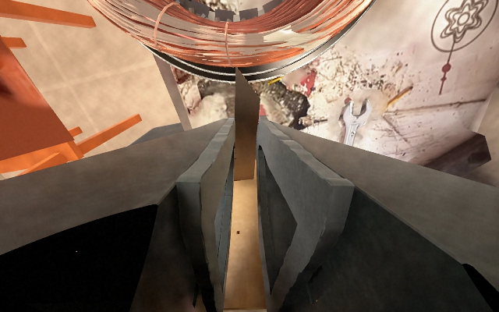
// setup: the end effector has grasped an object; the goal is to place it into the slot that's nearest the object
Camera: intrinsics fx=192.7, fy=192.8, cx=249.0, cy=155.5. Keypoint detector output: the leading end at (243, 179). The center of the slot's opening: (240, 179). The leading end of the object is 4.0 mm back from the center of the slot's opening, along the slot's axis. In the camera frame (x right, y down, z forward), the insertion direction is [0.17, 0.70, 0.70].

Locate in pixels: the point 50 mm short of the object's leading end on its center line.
(245, 105)
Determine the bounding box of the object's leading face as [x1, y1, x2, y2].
[233, 177, 253, 180]
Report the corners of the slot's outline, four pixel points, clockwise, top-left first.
(230, 178), (250, 176), (250, 179), (229, 181)
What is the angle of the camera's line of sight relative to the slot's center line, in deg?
39.8°
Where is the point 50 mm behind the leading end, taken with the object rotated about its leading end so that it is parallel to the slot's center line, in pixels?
(219, 102)
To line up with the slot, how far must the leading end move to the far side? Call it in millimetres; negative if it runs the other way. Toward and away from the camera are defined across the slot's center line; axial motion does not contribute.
3.9
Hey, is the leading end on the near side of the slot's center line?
yes
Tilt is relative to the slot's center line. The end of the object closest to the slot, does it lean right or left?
It leans left.
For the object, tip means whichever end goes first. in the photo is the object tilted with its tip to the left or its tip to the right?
left
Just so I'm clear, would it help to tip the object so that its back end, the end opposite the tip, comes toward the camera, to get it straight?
No
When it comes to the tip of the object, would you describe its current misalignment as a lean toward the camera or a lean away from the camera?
Away
